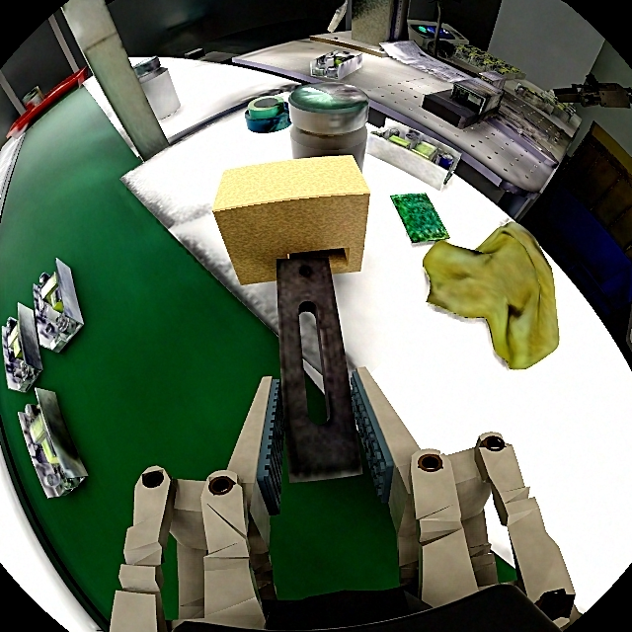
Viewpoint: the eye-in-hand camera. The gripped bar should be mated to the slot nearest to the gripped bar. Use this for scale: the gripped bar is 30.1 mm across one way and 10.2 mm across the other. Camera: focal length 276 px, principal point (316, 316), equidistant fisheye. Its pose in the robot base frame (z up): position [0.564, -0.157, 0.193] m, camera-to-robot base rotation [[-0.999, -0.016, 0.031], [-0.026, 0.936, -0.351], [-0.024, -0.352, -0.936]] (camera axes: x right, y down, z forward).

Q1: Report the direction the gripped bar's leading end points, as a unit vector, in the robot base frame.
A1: [0.13, -0.98, -0.17]

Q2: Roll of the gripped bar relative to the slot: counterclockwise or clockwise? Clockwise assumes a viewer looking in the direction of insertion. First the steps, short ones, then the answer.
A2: Across its leading end, its midline runs from (276, 265) to (327, 263)
Matched to the slot, that would run from (276, 267) to (327, 261)
So it's rolled about 7° clockwise
Final answer: clockwise

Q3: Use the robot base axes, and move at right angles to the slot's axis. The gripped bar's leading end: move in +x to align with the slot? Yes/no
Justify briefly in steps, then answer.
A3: Move right ≈ 10.2 mm, along [-0.99, -0.15, 0.03]
Move away from the camera ≈ 0.2 mm, along [-0.06, 0.19, -0.98]
x: 10.2 × -0.99 + 0.2 × -0.06 = -10.1 mm
Final answer: no

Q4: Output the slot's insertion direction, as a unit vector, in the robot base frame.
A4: [0.14, -0.97, -0.20]

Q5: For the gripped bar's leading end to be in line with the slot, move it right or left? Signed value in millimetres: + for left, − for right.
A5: -10.2

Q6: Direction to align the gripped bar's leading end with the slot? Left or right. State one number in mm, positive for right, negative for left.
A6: +10.2

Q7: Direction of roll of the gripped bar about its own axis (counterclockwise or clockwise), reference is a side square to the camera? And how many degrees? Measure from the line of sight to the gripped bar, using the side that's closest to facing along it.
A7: 6° clockwise

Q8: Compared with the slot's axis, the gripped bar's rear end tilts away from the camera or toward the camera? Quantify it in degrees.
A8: 2° away

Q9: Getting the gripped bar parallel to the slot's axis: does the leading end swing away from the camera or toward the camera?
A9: away

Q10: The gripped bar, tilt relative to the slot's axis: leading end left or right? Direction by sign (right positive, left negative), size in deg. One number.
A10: +1

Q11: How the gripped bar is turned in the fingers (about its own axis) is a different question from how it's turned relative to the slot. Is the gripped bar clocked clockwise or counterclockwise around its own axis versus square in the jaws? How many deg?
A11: 6° clockwise
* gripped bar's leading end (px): (302, 264)
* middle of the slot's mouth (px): (319, 259)
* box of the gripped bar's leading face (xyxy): [276, 257, 328, 270]
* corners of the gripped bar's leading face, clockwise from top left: (276, 259), (328, 257), (326, 269), (276, 270)
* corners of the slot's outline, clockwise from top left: (287, 253), (349, 247), (348, 265), (290, 272)
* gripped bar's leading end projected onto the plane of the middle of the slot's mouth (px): (301, 262)
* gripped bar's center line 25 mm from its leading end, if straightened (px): (306, 298)
